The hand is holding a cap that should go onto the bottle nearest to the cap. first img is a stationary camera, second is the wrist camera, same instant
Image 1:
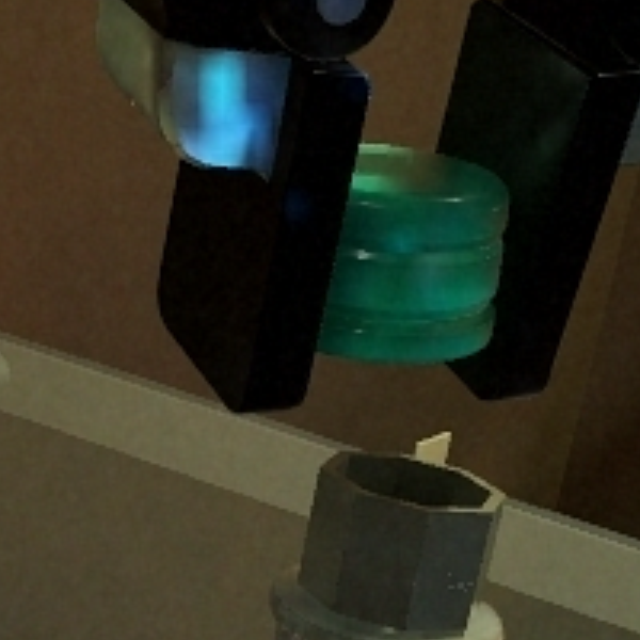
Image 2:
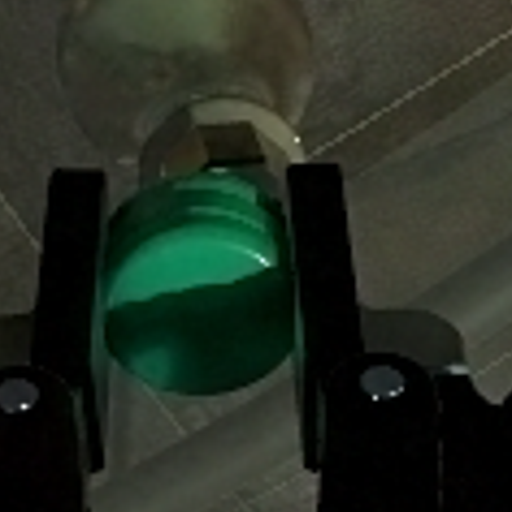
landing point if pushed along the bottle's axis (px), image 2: (184, 202)
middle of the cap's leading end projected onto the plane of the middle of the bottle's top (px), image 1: (340, 470)
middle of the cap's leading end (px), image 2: (198, 253)
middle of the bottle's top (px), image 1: (413, 480)
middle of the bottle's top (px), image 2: (237, 217)

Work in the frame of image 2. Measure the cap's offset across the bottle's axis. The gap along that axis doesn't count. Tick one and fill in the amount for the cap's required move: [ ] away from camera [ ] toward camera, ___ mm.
Away from camera, 4.8 mm

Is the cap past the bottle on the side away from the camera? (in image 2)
No
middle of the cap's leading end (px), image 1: (368, 326)
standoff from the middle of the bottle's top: 16.1 mm
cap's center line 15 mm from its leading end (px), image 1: (385, 186)
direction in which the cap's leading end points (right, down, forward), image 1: [-0.11, 0.92, 0.37]

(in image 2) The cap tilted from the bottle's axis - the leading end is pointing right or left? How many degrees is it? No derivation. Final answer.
right, 6°

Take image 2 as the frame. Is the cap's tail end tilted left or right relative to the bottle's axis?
left
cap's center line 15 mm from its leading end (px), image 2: (201, 311)
